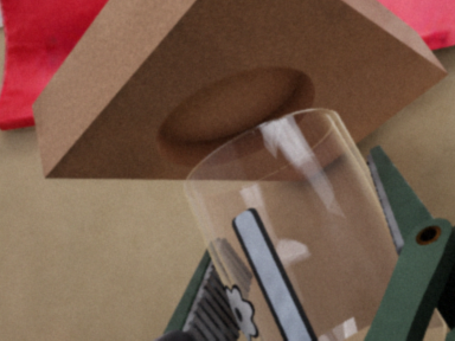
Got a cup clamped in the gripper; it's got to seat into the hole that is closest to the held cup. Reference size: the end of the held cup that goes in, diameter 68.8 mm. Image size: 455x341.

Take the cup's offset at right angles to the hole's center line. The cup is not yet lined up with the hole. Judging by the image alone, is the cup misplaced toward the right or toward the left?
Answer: Toward the right

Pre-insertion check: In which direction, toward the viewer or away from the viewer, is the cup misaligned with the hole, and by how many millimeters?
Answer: Toward the viewer, 9 mm

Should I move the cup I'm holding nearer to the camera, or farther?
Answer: I should move it farther.

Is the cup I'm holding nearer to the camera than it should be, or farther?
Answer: It's nearer than it should be.

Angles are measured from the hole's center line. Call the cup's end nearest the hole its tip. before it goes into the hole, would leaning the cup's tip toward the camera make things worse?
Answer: yes

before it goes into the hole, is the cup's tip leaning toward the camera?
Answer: yes

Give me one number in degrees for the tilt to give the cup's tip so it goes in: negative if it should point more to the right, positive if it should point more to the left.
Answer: -2°
